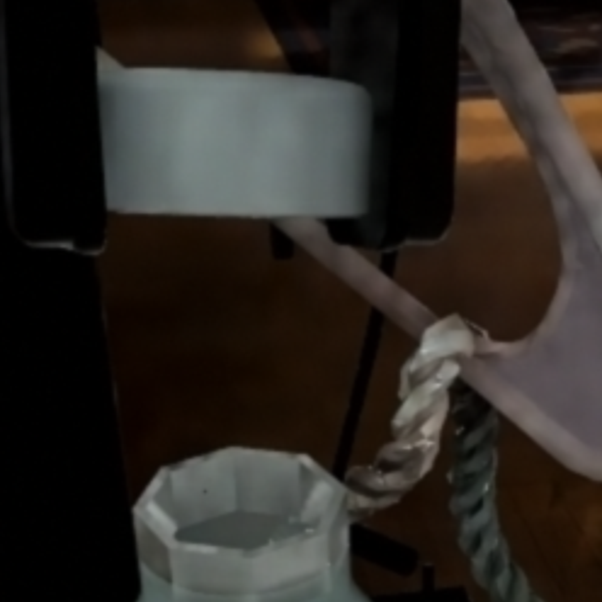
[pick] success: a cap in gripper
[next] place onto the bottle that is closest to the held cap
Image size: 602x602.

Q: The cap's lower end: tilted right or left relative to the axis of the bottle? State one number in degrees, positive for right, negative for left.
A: -4

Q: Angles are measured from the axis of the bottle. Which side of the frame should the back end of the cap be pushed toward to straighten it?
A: Left

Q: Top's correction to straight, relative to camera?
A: 17° toward the camera.

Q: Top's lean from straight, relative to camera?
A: 17° away from the camera.

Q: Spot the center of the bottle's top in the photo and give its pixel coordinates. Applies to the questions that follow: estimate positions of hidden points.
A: (240, 498)

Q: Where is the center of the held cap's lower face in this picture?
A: (220, 211)

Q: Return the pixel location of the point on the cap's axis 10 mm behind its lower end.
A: (220, 102)

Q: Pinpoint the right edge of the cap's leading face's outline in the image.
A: (369, 215)

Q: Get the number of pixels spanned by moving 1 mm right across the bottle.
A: 8.7

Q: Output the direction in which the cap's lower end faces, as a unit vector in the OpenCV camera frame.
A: [-0.03, 0.94, 0.33]

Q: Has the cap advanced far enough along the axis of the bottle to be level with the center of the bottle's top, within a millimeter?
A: No

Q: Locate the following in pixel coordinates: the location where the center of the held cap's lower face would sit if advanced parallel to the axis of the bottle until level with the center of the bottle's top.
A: (243, 499)

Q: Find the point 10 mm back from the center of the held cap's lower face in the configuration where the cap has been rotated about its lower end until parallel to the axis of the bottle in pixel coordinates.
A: (212, 106)

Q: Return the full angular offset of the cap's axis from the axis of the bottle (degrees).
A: 18 deg
